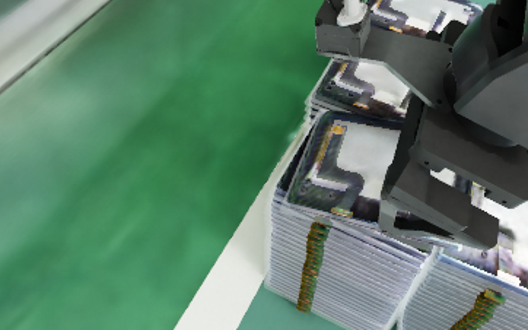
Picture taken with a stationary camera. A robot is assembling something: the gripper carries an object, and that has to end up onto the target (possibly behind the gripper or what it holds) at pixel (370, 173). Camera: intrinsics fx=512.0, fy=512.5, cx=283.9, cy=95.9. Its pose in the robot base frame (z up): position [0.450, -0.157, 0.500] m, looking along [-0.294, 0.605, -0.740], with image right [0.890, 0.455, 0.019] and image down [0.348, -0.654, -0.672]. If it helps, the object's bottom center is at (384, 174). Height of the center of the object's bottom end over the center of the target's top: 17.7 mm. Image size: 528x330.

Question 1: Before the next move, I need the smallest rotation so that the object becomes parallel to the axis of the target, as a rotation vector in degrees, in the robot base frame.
[-4, 10, 0]
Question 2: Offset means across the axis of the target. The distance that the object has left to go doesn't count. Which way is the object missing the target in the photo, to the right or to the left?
It's missing it to the right.
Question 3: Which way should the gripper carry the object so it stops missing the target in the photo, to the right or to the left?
It should carry it to the left.
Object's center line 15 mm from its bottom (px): (384, 162)
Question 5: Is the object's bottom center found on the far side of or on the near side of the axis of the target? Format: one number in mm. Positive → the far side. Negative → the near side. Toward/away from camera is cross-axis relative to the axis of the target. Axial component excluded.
-10
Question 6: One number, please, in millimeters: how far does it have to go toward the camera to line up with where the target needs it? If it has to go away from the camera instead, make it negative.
-10 mm
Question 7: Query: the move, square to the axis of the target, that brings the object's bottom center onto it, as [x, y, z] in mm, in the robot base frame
[-11.0, 8.2, 0.0]
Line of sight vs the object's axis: 33.5°
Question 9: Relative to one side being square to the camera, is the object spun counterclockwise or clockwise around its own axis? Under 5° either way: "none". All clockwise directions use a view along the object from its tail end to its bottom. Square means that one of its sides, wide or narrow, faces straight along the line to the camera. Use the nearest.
Clockwise
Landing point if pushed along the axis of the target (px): (380, 187)
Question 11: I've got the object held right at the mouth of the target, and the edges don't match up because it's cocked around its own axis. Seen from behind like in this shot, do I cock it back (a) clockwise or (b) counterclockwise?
a
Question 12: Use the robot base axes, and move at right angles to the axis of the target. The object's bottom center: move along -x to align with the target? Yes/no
Yes
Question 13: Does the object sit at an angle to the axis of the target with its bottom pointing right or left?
Right
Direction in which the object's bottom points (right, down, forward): [0.16, 0.67, 0.72]
